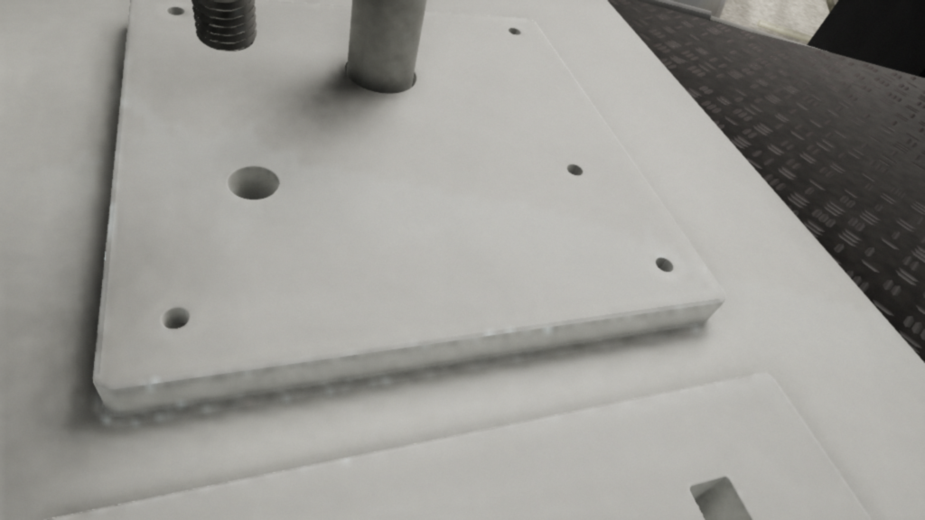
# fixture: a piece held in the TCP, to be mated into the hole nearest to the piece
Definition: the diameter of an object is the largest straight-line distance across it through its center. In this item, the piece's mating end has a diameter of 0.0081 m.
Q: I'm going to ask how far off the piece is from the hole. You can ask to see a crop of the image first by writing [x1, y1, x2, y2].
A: [110, 0, 470, 360]
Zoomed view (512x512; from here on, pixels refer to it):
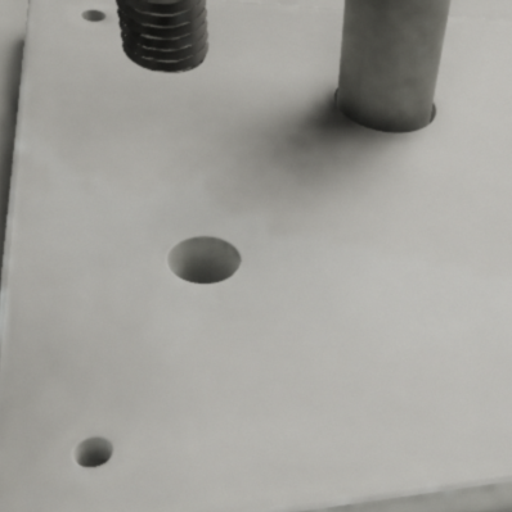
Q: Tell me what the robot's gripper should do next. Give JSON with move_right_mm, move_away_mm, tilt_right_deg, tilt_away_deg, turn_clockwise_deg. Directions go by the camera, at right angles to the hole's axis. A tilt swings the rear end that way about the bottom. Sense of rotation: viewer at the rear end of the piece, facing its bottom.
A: {"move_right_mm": 2.3, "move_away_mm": 0.9, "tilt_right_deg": 0, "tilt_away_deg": 7, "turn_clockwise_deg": 0}
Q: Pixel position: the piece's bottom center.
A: [166, 50]
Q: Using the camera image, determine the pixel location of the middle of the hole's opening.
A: [204, 258]
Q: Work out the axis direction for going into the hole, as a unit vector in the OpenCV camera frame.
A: [-0.22, 0.64, 0.73]
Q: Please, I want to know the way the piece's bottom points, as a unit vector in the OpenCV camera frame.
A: [-0.24, 0.54, 0.80]
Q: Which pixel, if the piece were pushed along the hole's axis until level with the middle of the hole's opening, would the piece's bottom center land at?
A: [186, 264]
